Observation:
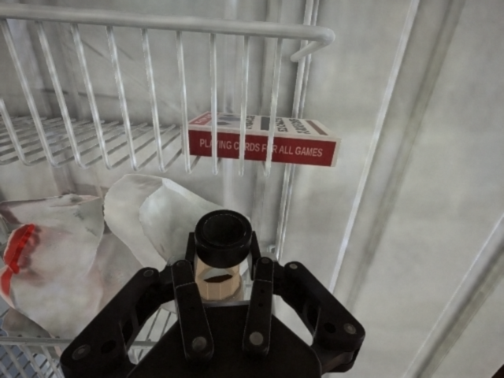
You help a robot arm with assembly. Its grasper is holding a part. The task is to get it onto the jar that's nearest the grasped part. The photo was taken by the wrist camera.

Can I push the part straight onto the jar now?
Not yet. Swing the part's upper end 12 degrees away from the camera, pivoting on its bottom. Shift the part 5.2 mm left and 9.6 mm towards the camera. Then guide it straight on.
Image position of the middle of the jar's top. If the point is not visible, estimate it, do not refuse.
[216, 265]
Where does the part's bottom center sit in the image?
[223, 245]
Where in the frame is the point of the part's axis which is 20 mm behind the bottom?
[223, 228]
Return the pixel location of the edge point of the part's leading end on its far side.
[223, 225]
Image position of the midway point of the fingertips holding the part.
[223, 240]
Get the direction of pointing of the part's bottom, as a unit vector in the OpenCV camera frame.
[-0.09, 0.80, 0.59]
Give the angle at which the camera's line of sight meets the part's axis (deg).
40 degrees
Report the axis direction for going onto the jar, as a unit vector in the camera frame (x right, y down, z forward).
[-0.06, 0.91, 0.41]
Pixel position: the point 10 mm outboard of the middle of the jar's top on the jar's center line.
[216, 255]
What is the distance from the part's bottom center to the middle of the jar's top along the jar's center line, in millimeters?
12.2 mm
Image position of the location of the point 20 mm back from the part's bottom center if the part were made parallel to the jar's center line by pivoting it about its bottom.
[223, 224]
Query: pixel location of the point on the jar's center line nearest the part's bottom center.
[216, 253]
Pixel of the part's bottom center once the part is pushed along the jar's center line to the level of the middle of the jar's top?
[223, 257]
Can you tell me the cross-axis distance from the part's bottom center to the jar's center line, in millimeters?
11.0 mm
